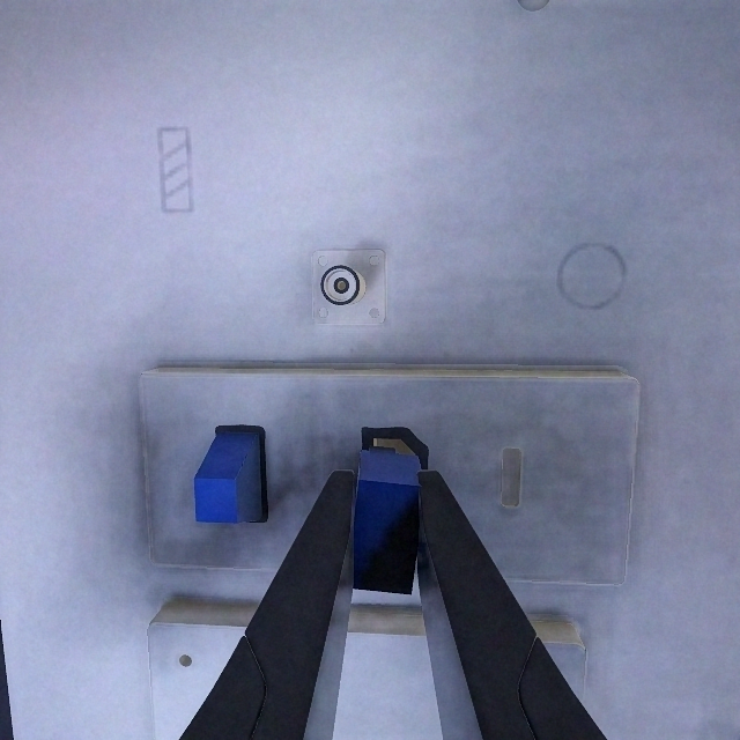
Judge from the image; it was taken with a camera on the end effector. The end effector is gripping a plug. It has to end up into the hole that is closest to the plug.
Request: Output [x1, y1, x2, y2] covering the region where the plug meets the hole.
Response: [290, 410, 440, 560]
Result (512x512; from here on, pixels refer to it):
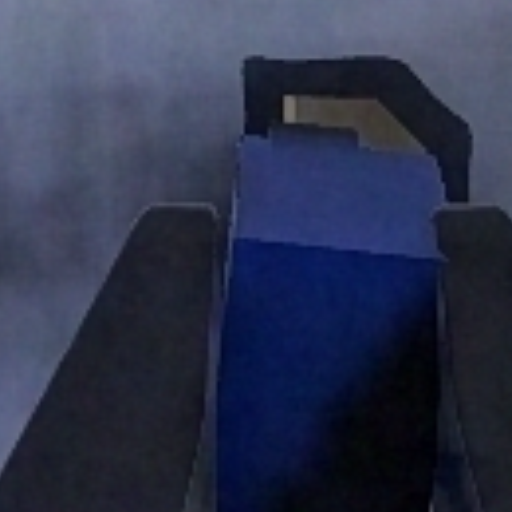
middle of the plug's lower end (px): (314, 244)
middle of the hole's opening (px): (350, 230)
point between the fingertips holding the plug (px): (301, 259)
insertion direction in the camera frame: [0.08, -0.14, 0.99]
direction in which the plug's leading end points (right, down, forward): [0.01, -0.16, 0.99]
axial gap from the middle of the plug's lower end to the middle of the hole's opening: 2.8 mm
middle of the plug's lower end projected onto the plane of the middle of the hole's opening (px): (317, 229)
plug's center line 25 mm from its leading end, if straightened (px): (289, 411)
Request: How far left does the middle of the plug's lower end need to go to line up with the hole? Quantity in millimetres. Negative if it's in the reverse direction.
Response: -2.3
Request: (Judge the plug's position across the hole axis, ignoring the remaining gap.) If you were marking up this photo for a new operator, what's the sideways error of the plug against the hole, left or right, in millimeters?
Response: Left, 2.3 mm
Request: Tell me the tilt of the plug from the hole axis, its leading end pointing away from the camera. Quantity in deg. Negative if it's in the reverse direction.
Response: -1
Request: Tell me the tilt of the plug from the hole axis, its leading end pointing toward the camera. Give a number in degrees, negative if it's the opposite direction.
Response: 1
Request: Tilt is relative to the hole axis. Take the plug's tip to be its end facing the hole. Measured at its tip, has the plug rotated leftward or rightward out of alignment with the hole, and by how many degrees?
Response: Leftward, 4°
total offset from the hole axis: 2.3 mm
